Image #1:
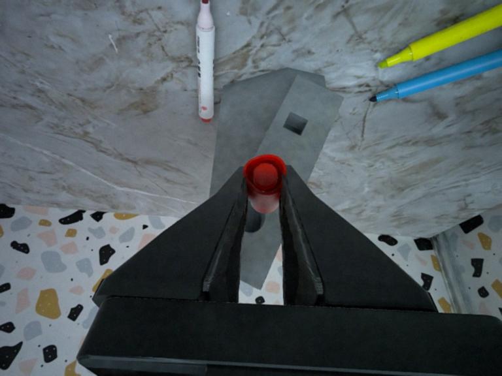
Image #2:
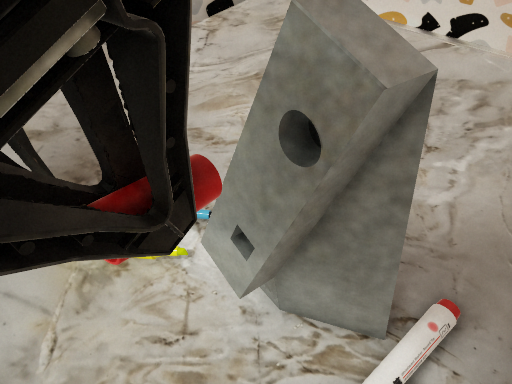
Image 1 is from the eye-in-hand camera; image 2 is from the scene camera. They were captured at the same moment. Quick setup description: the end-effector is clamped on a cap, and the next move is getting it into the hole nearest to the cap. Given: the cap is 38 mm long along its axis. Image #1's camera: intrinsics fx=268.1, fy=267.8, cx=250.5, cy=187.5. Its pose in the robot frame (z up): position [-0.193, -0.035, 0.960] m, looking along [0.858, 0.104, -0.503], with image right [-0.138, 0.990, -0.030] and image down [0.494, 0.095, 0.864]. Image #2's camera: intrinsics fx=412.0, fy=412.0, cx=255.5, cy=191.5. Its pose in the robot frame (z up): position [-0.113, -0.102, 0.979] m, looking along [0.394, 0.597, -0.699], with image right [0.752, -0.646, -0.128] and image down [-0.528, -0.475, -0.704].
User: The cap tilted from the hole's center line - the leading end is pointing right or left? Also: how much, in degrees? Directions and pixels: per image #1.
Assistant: 10 degrees right
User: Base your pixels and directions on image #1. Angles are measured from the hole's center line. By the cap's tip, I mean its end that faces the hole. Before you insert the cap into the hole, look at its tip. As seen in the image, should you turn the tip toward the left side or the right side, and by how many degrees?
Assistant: The left side, 10 degrees
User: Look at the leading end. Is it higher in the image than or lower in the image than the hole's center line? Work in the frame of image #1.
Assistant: Higher
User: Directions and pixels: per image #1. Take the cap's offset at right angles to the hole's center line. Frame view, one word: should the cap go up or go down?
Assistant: down
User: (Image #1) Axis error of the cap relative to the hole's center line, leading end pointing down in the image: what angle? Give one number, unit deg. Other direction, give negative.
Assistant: 0
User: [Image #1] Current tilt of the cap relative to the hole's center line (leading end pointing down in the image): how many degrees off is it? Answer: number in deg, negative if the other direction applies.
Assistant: 0
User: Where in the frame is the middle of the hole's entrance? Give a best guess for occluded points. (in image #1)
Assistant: (249, 216)
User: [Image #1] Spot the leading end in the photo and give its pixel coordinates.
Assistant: (265, 199)
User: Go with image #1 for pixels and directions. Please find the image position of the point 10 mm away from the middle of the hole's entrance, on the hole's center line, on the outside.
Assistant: (251, 212)
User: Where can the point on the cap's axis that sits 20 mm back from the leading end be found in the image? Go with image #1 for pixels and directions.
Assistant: (265, 187)
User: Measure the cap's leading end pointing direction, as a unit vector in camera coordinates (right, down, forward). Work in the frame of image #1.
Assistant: [0.05, 0.31, 0.95]
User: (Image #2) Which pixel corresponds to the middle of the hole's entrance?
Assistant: (298, 139)
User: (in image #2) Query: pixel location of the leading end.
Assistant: (204, 176)
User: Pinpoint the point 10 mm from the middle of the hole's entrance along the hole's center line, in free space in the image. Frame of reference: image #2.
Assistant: (277, 148)
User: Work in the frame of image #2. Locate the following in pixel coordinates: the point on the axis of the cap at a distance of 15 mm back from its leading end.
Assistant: (167, 198)
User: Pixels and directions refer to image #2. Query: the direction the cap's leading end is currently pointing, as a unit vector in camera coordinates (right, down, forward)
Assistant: [0.64, -0.44, 0.63]
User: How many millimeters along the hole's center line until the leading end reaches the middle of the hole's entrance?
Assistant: 38.2 mm
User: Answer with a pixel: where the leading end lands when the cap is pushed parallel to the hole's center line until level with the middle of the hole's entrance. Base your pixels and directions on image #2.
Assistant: (291, 140)
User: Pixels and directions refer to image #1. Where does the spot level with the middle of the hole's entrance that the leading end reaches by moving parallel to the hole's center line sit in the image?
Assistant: (254, 214)
